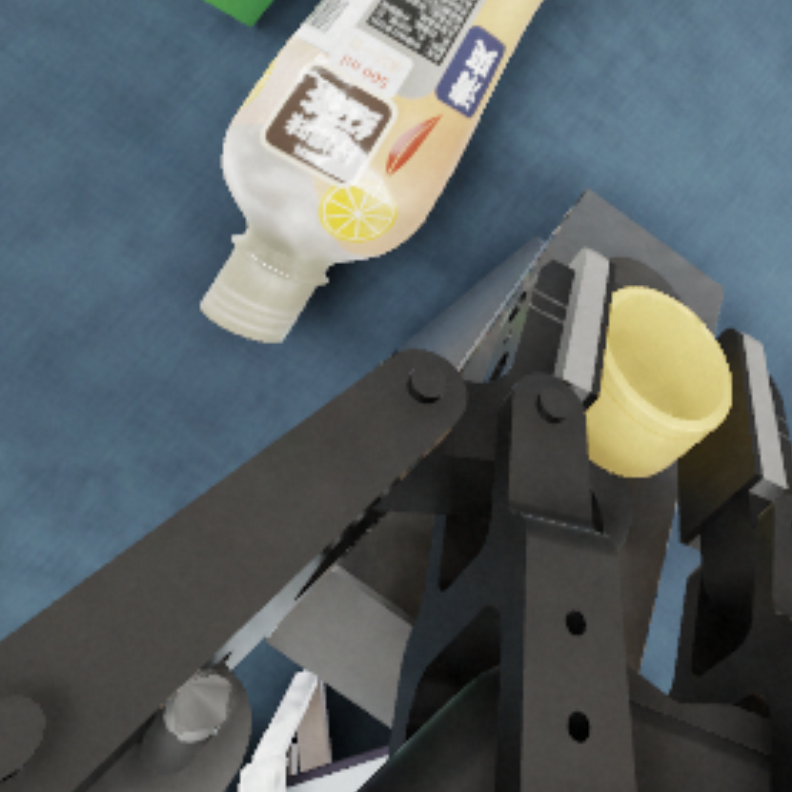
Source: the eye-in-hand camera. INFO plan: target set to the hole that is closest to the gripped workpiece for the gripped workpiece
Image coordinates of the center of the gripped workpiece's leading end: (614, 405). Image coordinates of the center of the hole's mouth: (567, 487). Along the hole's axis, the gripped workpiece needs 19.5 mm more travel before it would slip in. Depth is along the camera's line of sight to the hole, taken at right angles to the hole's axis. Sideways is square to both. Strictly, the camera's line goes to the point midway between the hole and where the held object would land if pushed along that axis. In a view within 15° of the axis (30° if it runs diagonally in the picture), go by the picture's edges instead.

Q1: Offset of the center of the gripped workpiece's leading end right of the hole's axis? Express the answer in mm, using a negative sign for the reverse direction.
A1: -5
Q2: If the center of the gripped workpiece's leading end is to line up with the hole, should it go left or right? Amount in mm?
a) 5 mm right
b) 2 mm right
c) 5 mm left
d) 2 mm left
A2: a
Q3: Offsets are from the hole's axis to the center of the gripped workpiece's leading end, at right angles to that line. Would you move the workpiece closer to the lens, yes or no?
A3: Yes
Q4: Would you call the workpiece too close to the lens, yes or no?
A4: No
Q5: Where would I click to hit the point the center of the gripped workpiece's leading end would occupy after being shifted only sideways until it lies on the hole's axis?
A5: (619, 435)
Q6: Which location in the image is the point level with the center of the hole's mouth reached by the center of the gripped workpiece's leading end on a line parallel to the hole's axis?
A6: (565, 456)
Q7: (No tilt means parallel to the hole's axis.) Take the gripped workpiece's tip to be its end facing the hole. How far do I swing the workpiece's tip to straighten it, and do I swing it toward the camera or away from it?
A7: 3°, toward the camera
